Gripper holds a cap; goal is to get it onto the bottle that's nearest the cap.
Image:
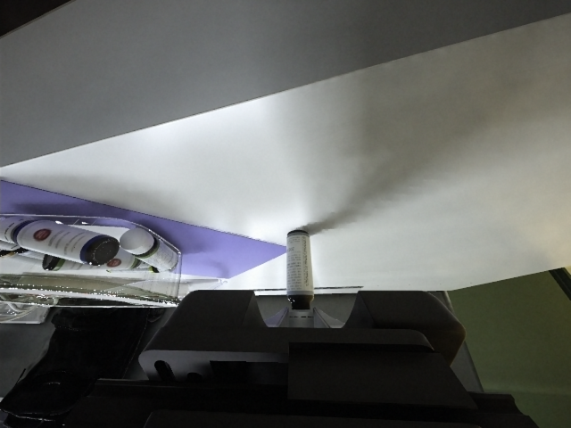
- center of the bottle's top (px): [300, 309]
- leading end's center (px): [300, 312]
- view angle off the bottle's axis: 89°
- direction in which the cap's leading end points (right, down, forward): [0.01, -0.86, 0.51]
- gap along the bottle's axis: 1.9 mm
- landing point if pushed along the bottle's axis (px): [300, 309]
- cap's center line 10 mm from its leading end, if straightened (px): [301, 326]

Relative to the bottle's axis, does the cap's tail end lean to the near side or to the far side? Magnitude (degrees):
near side, 1°
